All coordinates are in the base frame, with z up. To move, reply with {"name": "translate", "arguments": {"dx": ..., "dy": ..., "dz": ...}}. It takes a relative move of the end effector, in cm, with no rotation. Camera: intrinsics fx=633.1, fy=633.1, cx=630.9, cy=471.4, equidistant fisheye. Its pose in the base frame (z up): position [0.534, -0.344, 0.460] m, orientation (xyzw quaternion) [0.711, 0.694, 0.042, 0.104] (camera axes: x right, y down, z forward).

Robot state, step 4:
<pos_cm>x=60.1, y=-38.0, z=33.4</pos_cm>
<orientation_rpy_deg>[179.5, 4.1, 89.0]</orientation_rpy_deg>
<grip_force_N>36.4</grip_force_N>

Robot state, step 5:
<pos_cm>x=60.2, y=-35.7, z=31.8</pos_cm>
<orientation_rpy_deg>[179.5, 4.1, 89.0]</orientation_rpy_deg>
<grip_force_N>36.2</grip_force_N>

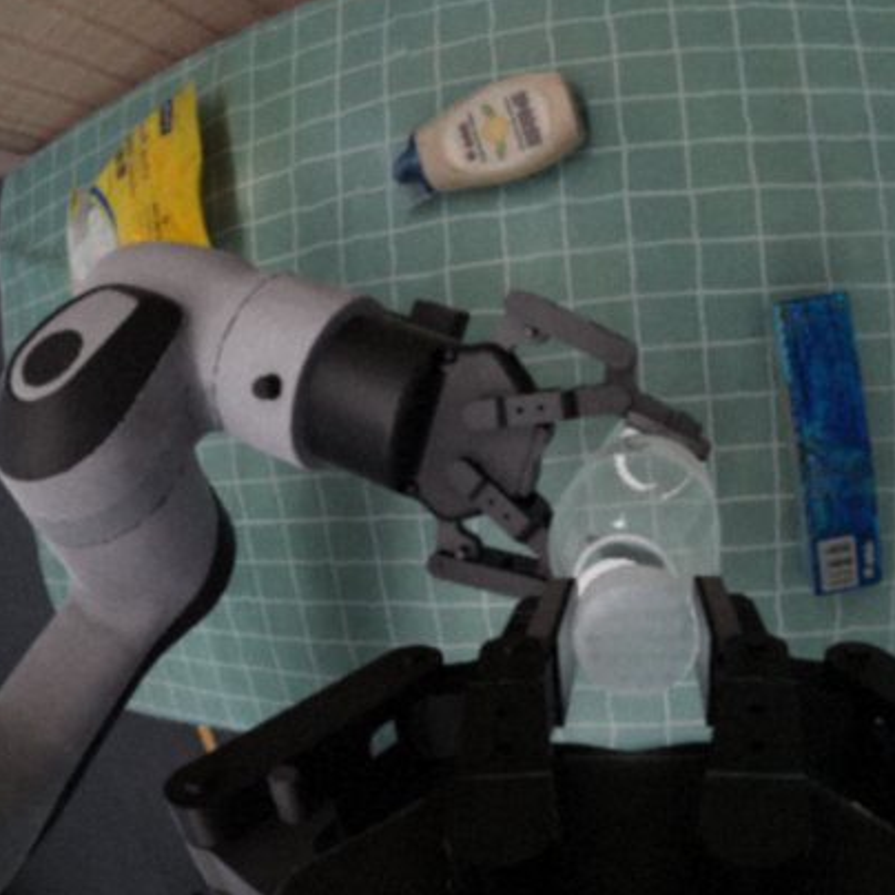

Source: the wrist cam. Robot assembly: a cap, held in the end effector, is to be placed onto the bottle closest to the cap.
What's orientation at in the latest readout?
[179.5, 4.1, 89.0]
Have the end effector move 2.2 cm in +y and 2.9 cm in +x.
{"name": "translate", "arguments": {"dx": 2.9, "dy": 2.2, "dz": 0.0}}
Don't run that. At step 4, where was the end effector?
x=60.1, y=-38.0, z=33.4
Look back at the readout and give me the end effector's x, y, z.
x=60.2, y=-35.7, z=31.8
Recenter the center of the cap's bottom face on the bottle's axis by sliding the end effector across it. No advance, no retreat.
{"name": "translate", "arguments": {"dx": 0.0, "dy": -0.5, "dz": 0.0}}
